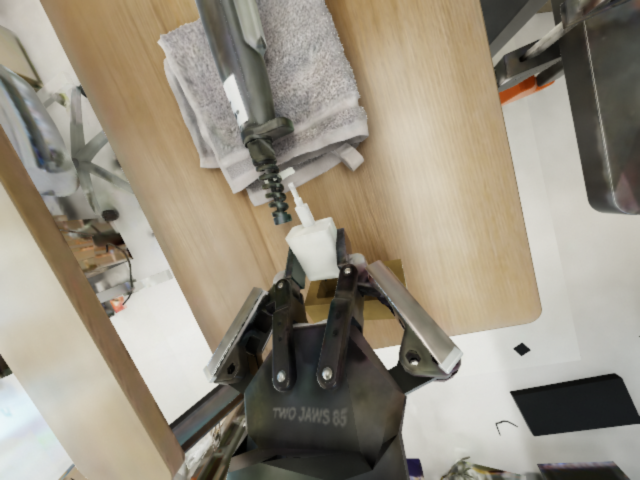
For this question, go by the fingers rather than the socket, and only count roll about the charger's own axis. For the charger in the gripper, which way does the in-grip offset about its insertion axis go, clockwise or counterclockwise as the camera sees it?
clockwise

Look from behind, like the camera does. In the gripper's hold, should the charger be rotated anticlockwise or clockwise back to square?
It should be rotated anticlockwise by 7 degrees.

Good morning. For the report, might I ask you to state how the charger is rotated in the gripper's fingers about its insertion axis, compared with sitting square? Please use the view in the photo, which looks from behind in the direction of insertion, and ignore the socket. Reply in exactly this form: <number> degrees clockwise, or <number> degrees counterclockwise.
7 degrees clockwise

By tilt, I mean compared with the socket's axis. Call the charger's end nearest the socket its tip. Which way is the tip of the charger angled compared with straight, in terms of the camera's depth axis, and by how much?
Toward the camera, 2°

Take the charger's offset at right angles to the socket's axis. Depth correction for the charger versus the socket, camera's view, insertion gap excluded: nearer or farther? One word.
nearer
